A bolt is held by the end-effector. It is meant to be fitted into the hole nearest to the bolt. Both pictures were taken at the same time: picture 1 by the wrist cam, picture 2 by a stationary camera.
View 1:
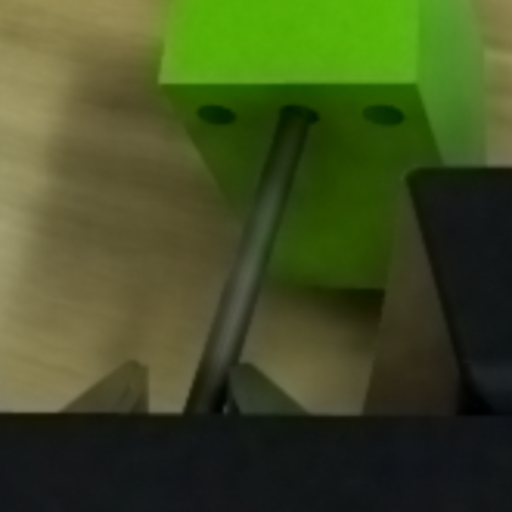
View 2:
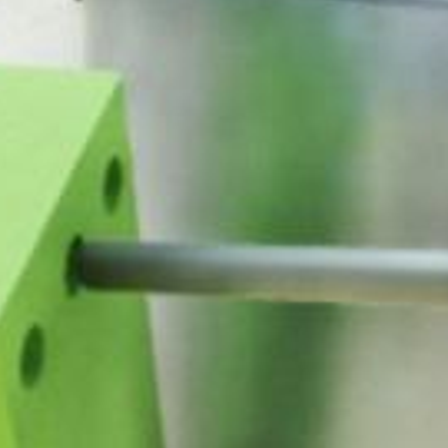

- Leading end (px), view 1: (295, 118)
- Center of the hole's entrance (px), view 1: (298, 115)
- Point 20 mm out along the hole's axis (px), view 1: (283, 269)
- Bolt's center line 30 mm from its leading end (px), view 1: (227, 334)
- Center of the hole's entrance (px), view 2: (75, 266)
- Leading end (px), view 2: (81, 265)
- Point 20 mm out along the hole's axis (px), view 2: (307, 291)
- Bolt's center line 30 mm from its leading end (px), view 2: (423, 277)
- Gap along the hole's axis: 0.7 mm
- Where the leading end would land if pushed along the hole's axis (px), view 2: (73, 264)
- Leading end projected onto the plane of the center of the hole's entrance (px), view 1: (296, 113)
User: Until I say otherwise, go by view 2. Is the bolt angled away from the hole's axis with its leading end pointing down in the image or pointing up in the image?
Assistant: Down
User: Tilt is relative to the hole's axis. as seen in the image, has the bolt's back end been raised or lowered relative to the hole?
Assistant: it's been raised.
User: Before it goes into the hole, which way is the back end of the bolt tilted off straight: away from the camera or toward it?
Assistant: The back end is tilted 13° toward the camera.
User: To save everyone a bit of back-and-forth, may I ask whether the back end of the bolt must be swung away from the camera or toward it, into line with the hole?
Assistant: Away
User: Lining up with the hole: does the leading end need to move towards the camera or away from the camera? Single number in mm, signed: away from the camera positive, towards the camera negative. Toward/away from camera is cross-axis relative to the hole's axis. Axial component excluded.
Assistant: 0.4
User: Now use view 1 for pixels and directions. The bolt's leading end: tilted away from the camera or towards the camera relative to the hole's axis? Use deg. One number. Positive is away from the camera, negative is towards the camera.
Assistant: 9
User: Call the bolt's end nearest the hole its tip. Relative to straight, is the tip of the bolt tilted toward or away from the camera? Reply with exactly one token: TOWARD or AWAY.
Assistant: AWAY
